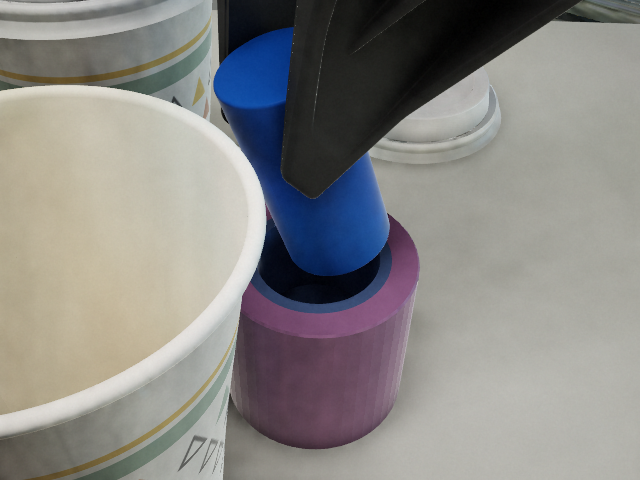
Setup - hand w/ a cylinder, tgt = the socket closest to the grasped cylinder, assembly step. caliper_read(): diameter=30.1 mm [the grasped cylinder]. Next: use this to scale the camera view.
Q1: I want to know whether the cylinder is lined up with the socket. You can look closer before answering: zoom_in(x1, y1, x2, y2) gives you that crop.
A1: zoom_in(160, 0, 530, 370)
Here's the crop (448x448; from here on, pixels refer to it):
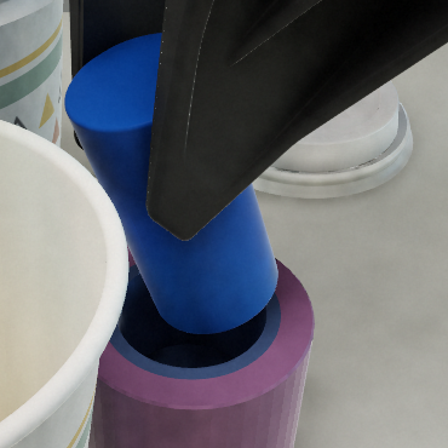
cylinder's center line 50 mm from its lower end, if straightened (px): (227, 98)
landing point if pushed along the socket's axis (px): (215, 302)
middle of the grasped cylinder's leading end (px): (216, 285)
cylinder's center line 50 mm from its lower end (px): (152, 115)
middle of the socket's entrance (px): (191, 310)
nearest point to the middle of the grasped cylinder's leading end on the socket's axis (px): (192, 293)
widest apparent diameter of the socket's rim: 151 px
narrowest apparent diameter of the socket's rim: 108 px
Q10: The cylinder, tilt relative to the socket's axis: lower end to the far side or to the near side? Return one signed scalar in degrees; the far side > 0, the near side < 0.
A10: 5
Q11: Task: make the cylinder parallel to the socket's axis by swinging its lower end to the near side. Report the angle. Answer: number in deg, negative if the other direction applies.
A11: 5
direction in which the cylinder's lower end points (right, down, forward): [0.26, 0.65, 0.71]
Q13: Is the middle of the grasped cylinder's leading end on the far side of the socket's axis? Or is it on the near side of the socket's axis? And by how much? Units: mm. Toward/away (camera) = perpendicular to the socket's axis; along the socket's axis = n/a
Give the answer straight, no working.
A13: far side, 3 mm
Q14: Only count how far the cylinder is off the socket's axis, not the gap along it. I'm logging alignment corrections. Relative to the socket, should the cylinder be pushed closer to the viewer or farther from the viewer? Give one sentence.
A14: It should be pushed closer to the viewer.
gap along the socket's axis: 6 mm
